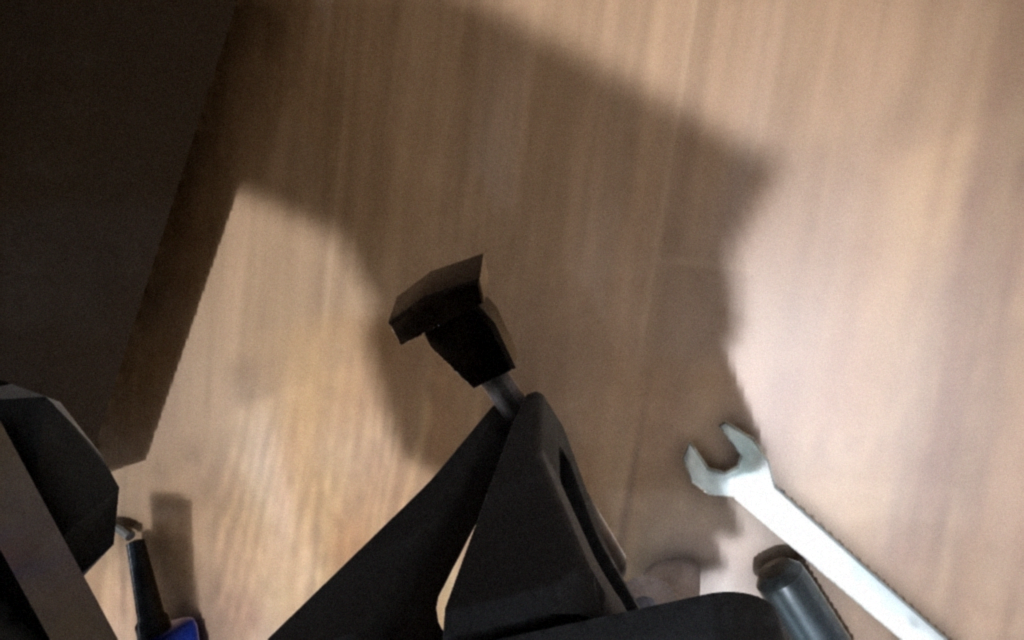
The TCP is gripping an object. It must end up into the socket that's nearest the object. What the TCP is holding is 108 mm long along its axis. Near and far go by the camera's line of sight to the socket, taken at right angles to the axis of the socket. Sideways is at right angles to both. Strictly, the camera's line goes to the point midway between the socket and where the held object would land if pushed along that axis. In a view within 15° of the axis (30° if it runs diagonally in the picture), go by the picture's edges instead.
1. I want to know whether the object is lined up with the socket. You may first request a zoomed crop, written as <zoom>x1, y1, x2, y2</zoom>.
<zoom>570, 530, 680, 640</zoom>
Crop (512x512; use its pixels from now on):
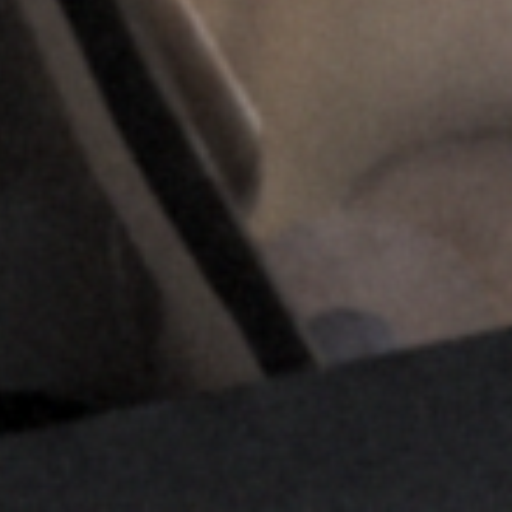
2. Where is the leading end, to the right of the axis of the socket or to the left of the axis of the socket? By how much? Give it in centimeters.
Right, 0.17 cm
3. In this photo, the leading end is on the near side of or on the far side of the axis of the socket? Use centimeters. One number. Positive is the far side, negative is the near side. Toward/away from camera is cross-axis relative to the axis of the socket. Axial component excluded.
0.22
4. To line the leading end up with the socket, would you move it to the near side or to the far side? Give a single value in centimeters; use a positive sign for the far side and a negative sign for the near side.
-0.22
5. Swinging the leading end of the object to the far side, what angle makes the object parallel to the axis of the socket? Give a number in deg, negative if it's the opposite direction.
1.3
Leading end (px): x=241, y=197
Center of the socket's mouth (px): x=337, y=375
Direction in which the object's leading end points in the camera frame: [0.45, 0.74, 0.50]
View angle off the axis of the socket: 33.0°
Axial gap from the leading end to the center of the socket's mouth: 1.68 cm
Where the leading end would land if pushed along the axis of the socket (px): x=340, y=332
